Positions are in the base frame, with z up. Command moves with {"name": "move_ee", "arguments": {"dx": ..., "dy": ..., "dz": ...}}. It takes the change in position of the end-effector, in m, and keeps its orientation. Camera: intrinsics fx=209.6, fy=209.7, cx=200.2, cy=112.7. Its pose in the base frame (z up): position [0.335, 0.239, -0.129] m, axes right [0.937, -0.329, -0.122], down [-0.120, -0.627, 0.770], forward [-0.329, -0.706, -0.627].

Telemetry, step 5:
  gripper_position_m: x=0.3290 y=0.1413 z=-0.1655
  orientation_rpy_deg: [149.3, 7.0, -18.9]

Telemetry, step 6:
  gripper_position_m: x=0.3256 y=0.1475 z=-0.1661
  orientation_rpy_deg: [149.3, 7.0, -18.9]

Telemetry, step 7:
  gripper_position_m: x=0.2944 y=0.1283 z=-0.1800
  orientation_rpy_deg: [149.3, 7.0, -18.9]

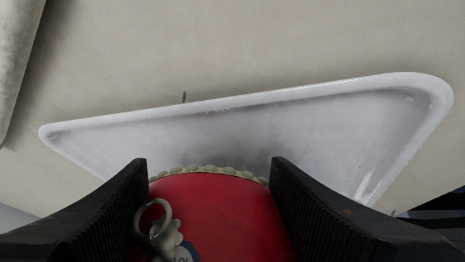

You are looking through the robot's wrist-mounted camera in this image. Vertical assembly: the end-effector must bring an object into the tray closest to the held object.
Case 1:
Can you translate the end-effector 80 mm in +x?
{"name": "move_ee", "arguments": {"dx": 0.0800, "dy": 0.0000, "dz": 0.0000}}
